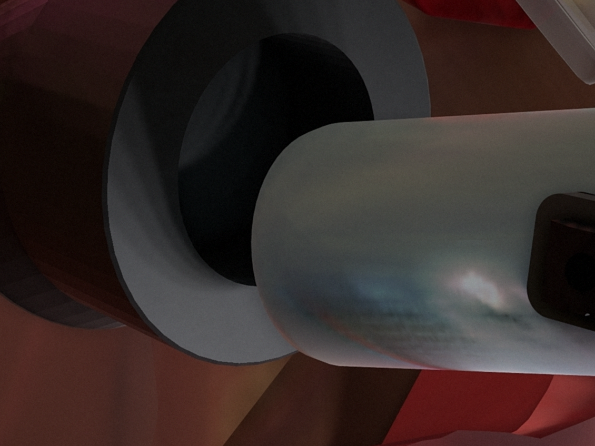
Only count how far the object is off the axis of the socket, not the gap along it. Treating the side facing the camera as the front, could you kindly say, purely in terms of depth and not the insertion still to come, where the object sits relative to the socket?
Behind it
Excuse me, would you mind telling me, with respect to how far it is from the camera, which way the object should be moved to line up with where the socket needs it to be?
Nearer the camera
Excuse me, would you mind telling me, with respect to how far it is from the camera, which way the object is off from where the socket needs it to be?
Too far from the camera
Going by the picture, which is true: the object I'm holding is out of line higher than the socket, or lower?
lower
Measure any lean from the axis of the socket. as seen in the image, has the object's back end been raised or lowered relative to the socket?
it's been raised.
